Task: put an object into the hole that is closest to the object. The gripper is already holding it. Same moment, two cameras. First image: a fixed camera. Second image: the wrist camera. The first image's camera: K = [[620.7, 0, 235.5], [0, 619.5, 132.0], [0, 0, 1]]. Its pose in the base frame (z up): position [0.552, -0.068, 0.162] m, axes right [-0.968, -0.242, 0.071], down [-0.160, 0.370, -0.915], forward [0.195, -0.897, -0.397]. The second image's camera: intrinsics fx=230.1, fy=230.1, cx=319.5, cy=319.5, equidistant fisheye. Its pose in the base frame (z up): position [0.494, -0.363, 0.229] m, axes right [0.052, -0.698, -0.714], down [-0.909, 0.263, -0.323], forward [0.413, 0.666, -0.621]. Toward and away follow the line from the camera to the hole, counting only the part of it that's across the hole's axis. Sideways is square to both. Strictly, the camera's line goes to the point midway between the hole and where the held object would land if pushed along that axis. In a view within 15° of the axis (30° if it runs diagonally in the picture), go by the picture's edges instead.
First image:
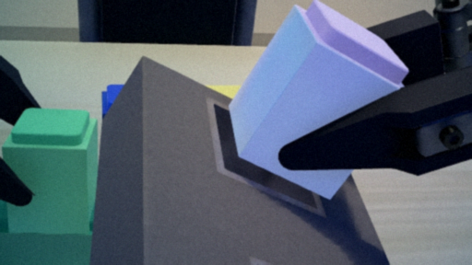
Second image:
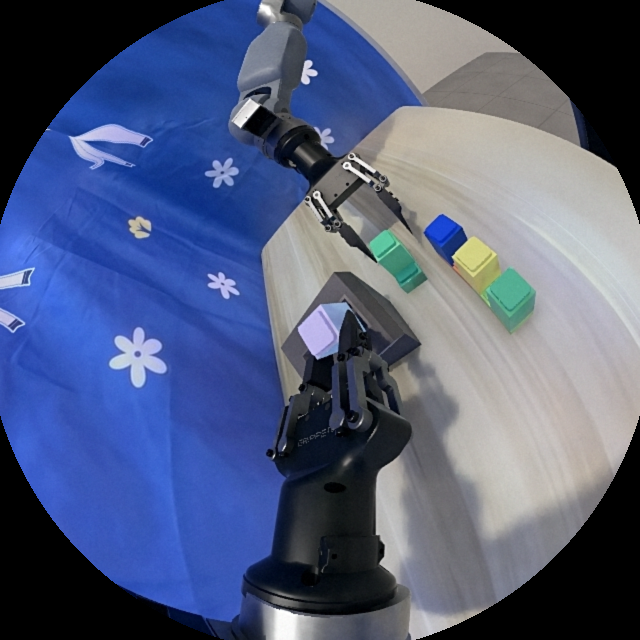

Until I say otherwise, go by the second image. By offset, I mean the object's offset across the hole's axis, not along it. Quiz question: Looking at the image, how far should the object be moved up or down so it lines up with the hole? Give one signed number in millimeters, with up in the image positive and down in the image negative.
+2.4 mm
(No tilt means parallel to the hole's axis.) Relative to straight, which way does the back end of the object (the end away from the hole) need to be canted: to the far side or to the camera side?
Far side
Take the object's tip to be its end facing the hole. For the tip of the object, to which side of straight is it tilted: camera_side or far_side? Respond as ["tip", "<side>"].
["tip", "far_side"]
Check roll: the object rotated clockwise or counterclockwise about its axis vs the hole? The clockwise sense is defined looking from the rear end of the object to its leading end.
clockwise
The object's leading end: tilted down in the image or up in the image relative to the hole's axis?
down
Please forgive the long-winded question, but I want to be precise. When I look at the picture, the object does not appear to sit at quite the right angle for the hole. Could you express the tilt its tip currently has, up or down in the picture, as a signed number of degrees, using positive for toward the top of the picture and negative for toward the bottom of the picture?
-3°
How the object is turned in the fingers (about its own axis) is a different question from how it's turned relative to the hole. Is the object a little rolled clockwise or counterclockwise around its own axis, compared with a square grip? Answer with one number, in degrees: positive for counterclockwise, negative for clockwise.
-1
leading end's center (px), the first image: (276, 150)
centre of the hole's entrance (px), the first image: (263, 154)
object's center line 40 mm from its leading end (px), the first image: (354, 42)
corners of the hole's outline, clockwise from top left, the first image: (213, 103), (295, 142), (317, 209), (224, 168)
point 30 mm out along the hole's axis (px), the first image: (323, 81)
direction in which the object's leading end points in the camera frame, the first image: [-0.52, 0.77, 0.37]
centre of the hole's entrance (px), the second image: (345, 323)
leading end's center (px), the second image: (344, 326)
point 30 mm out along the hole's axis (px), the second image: (325, 330)
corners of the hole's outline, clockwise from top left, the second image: (344, 298), (368, 325), (346, 347), (325, 321)
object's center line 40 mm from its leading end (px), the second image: (317, 333)
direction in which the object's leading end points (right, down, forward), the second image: [0.61, -0.10, 0.79]
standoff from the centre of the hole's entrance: 3.6 mm
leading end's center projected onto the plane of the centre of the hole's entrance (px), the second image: (346, 325)
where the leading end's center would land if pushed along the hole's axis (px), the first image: (270, 159)
